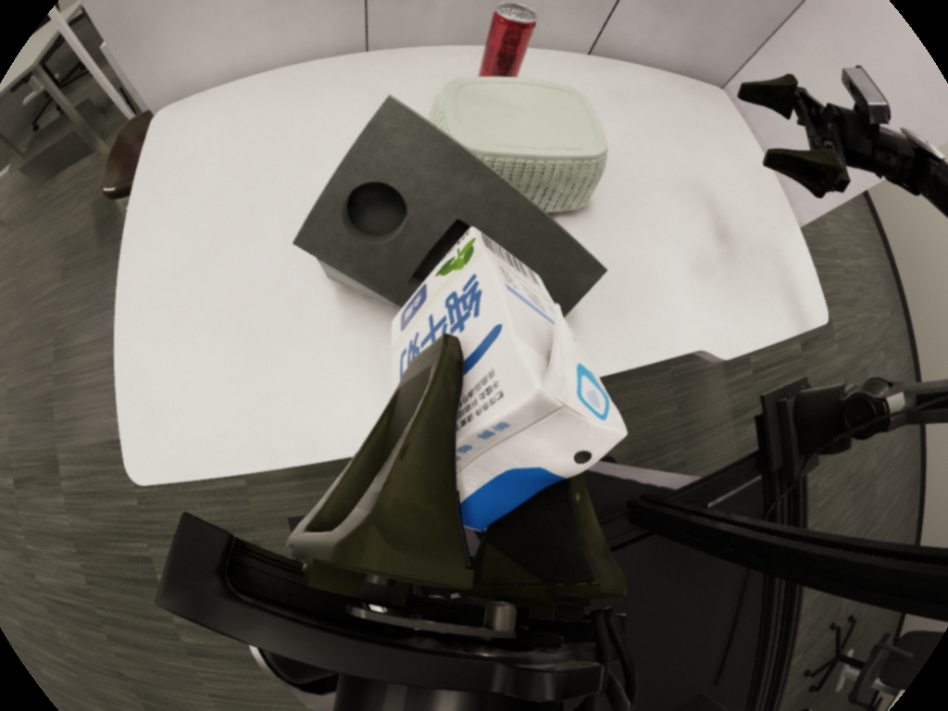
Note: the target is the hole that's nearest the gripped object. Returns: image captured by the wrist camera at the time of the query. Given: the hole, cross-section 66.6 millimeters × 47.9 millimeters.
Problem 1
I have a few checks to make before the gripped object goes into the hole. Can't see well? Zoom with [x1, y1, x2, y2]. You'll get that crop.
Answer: [210, 120, 770, 680]
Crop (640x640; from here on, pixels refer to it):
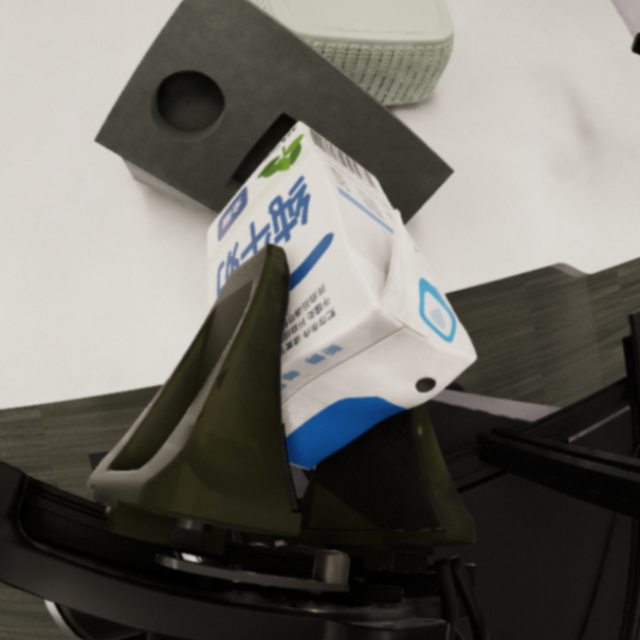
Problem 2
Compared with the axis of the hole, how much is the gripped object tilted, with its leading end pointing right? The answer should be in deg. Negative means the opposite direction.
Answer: 3
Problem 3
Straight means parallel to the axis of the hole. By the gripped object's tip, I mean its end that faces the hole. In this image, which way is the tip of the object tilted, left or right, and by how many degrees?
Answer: Right, 3 degrees
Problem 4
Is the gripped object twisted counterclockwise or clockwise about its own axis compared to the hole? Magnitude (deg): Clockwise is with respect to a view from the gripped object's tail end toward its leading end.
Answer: 1° clockwise
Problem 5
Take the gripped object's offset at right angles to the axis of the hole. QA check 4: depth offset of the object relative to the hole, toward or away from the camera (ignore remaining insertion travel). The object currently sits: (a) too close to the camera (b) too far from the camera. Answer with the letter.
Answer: a
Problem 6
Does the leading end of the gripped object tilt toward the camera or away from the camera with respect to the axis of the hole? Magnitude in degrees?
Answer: 3° toward
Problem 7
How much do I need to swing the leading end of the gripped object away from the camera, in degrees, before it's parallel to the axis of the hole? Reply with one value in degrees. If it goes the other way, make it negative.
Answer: 3
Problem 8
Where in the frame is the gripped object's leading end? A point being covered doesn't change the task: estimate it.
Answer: (289,199)
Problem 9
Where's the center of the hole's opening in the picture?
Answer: (279,167)
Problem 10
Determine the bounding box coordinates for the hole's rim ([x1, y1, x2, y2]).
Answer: [223, 109, 336, 220]
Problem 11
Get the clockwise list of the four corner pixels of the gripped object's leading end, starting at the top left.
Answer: (298,117), (372,174), (282,268), (209,225)
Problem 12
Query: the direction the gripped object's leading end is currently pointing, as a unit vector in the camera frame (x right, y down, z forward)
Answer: [-0.12, -0.61, 0.78]
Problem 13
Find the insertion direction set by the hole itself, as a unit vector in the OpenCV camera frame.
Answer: [-0.15, -0.56, 0.81]
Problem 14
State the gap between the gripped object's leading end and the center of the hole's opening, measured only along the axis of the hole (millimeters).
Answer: 104.4
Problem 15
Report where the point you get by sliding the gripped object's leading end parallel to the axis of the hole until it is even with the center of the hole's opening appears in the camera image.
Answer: (269,132)
